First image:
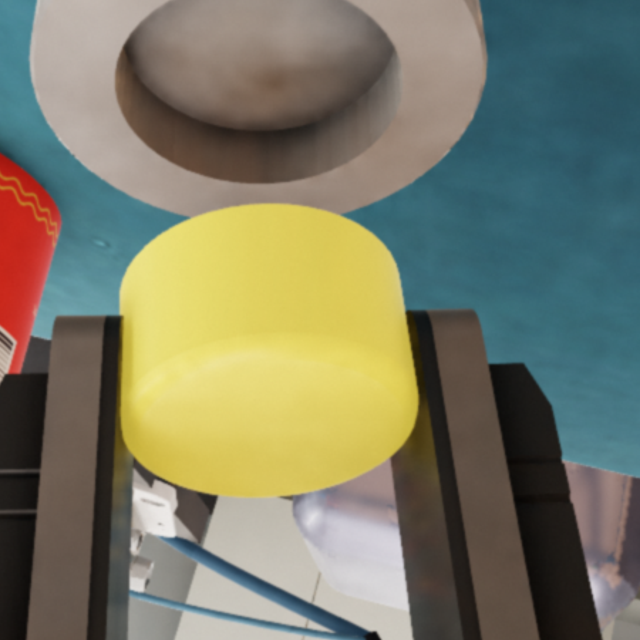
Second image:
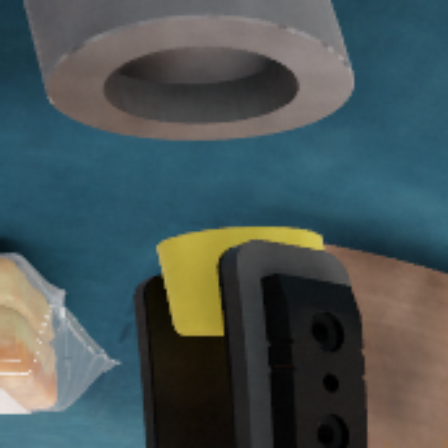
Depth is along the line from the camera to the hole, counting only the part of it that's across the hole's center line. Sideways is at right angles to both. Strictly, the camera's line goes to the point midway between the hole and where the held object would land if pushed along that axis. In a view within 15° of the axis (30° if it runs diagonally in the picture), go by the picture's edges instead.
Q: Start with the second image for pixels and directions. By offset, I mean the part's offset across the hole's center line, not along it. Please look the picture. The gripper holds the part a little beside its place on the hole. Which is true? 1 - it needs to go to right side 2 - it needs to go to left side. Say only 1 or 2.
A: 2
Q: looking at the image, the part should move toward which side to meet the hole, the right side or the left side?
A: the left side
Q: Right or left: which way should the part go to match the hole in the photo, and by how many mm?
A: Left, 1.3 mm
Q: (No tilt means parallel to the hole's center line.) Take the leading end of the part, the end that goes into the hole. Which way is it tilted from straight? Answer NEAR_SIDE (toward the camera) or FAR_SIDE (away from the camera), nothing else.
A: NEAR_SIDE
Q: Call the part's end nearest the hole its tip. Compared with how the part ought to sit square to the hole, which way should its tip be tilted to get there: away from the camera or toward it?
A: Away from the camera
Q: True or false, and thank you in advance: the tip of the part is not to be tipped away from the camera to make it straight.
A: False
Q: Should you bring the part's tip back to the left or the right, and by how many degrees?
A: The right, 2.9°
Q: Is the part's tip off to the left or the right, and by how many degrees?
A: The left, 2.9°
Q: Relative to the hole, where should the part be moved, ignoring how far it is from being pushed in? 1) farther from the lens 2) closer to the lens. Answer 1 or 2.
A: 2
